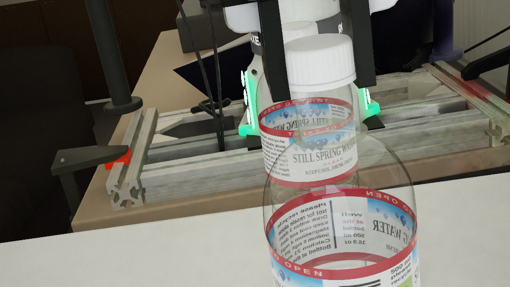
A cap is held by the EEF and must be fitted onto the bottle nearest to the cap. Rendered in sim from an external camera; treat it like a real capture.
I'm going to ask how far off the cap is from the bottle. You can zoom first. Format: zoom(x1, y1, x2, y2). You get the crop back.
zoom(240, 40, 420, 220)
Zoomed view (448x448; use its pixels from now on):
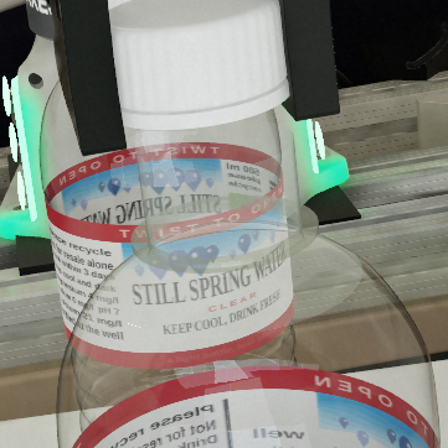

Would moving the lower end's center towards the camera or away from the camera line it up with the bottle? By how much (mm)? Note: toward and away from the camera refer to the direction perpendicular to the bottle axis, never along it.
1 mm away

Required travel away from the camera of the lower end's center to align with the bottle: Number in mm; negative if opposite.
1
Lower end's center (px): (197, 99)
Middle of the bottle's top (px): (223, 227)
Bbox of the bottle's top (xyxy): [130, 193, 318, 264]
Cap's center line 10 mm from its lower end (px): (190, 36)
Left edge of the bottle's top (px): (129, 237)
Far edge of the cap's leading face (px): (195, 74)
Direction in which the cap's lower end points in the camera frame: [0.15, 0.91, 0.37]
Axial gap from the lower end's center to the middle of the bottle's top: 22 mm
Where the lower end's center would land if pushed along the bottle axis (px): (212, 229)
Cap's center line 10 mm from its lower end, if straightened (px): (190, 36)
